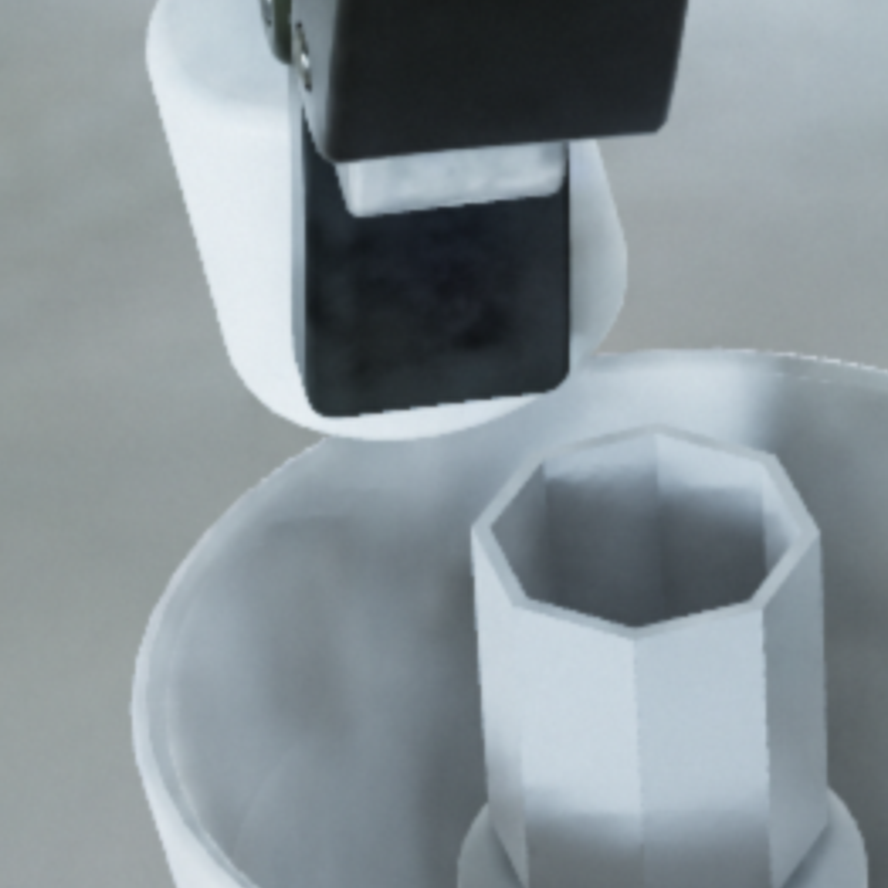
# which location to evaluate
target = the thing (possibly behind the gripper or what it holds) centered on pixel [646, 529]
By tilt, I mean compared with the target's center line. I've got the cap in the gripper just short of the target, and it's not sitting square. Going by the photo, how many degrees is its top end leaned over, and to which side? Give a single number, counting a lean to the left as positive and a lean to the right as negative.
9.2°
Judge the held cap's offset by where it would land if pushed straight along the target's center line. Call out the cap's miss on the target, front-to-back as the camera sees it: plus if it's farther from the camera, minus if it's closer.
+12.0 mm
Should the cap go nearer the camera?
Yes
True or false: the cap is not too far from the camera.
False
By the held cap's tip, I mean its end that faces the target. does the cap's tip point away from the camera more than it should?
yes
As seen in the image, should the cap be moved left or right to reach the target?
Right
